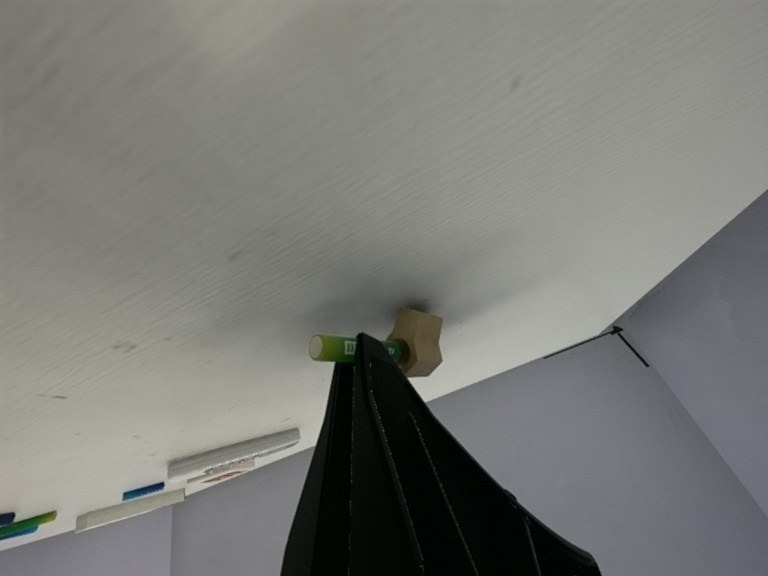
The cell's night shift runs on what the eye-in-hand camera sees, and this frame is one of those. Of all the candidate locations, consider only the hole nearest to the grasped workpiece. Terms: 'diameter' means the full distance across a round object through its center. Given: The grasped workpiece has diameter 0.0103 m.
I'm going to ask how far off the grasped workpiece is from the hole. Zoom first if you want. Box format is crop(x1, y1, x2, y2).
crop(320, 290, 430, 400)
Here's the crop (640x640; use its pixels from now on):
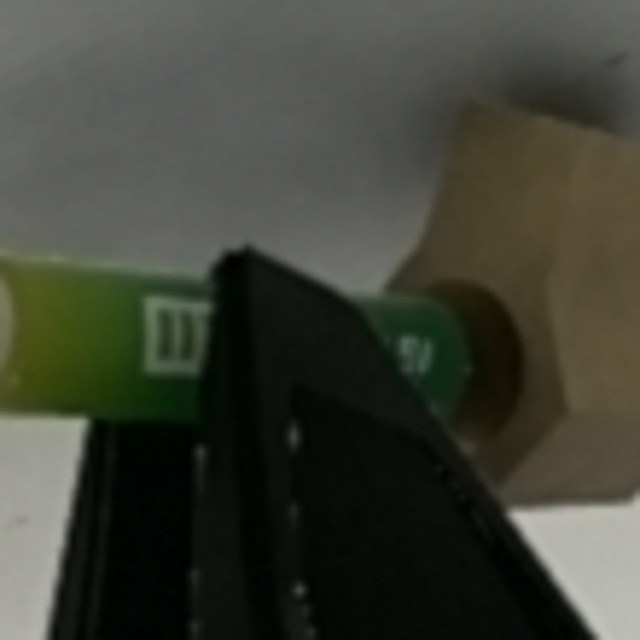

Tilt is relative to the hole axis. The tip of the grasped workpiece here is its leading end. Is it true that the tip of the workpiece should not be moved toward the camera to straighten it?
Yes

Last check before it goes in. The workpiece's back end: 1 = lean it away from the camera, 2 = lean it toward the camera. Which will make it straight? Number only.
2

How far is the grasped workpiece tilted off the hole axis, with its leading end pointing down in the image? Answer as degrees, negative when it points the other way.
0
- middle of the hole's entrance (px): (453, 365)
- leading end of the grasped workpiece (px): (433, 363)
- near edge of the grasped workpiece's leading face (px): (480, 366)
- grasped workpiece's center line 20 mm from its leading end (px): (255, 351)
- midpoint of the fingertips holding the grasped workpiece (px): (310, 350)
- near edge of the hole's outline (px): (525, 369)
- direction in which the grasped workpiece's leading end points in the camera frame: [0.68, 0.20, 0.70]
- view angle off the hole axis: 36°
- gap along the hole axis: 3.4 mm
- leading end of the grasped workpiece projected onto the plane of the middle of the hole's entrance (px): (457, 364)
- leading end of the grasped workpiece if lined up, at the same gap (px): (429, 364)
